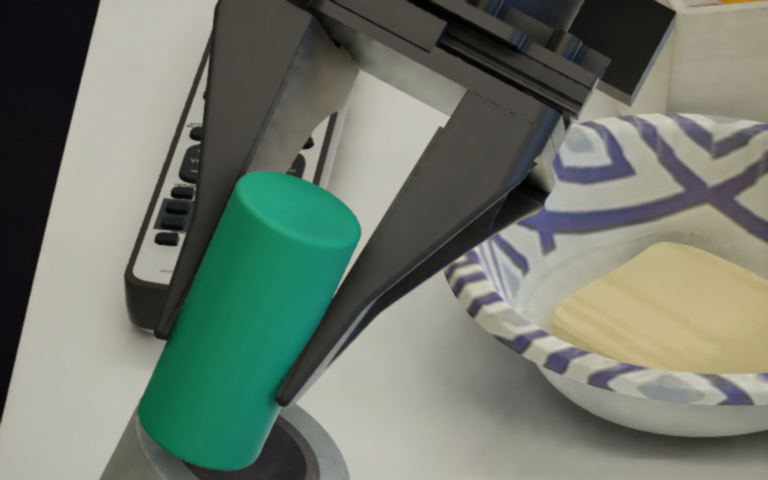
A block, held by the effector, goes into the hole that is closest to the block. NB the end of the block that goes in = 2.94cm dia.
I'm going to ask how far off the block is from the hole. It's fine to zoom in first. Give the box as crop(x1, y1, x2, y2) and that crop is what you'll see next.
crop(0, 90, 390, 480)
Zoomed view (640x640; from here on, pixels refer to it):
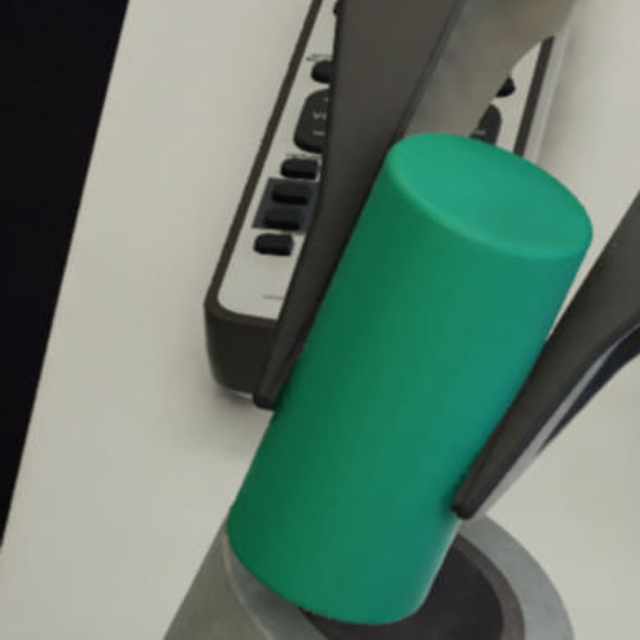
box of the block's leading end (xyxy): [224, 498, 423, 628]
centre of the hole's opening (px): (402, 590)
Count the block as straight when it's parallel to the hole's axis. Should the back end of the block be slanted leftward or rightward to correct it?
It should be slanted rightward.
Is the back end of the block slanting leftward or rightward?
It slants leftward.
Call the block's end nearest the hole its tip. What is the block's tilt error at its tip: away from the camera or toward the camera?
The tip is off by 7° toward the camera.
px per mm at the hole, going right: 7.1
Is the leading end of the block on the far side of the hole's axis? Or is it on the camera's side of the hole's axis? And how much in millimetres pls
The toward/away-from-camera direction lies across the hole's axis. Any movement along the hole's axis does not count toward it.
camera's side, 17 mm
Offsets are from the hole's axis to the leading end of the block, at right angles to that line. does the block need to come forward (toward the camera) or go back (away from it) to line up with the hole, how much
back, 17 mm
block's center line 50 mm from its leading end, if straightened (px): (468, 289)
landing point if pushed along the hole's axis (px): (294, 618)
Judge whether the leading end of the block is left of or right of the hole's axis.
left
